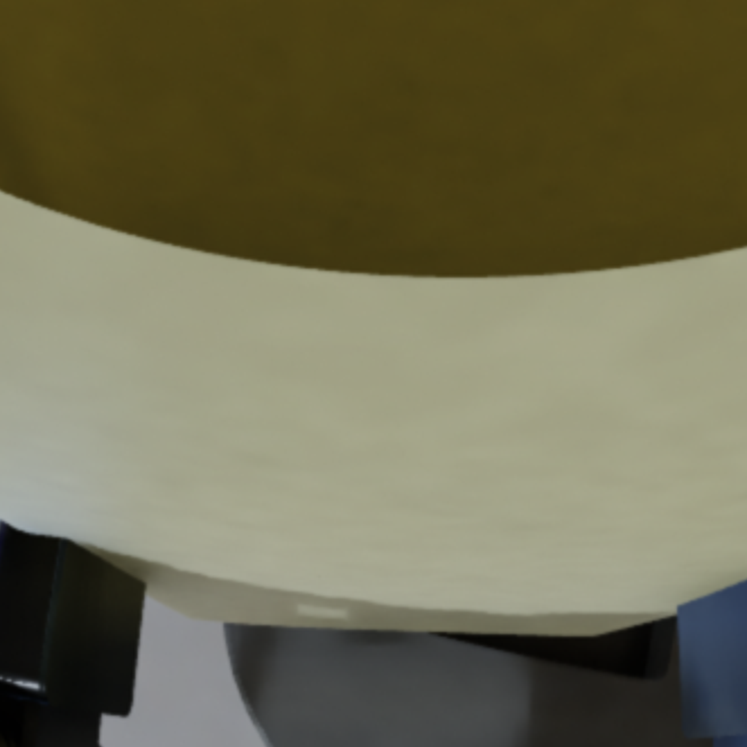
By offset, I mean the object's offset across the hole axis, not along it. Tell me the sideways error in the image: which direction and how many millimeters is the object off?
Left, 25.9 mm
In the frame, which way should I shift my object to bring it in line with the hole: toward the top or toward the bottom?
top
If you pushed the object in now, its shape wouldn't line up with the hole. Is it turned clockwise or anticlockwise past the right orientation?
It's turned anticlockwise past it.
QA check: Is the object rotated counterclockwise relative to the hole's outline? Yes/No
Yes
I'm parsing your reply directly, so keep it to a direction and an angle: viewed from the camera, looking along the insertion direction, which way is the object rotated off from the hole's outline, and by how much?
counterclockwise 13°
